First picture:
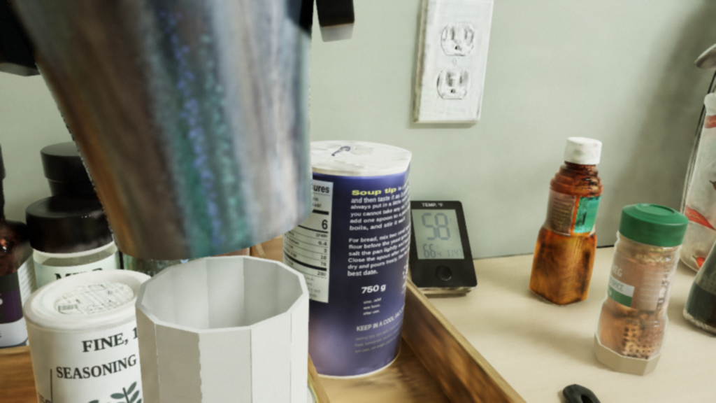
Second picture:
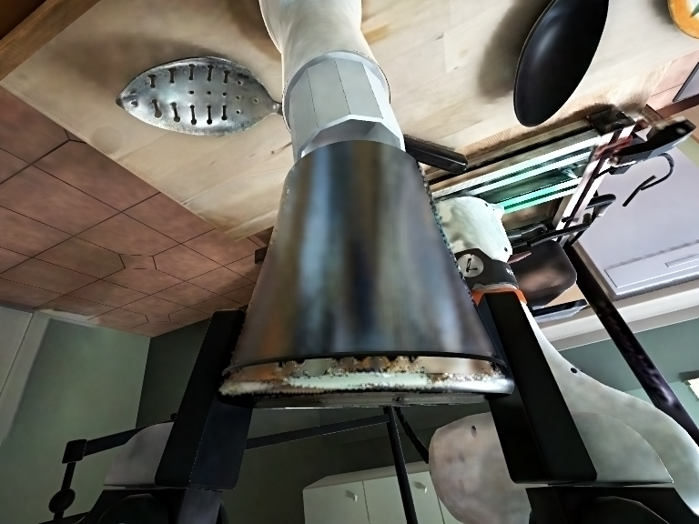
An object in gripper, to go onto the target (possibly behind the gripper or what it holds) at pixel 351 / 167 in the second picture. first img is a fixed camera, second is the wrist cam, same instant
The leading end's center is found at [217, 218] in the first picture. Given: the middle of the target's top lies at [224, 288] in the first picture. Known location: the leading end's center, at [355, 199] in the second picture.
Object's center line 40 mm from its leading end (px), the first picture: [182, 49]

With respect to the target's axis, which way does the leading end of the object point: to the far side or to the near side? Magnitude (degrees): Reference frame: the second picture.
0 degrees

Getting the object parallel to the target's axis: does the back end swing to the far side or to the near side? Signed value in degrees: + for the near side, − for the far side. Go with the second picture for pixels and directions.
0
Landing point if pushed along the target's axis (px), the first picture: [220, 283]

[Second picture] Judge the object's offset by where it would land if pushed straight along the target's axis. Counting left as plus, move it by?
-1 mm

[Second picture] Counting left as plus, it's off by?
1 mm
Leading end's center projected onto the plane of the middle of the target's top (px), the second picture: [346, 162]
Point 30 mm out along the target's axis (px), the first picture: [221, 172]

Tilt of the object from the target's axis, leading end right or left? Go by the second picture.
Right

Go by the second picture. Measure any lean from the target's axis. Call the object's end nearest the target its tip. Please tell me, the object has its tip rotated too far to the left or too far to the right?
Too far to the right.
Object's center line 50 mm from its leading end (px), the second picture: [361, 353]

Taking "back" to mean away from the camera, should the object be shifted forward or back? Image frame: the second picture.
back

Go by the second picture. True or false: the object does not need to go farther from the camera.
False
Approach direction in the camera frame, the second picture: [-0.17, -0.86, 0.49]
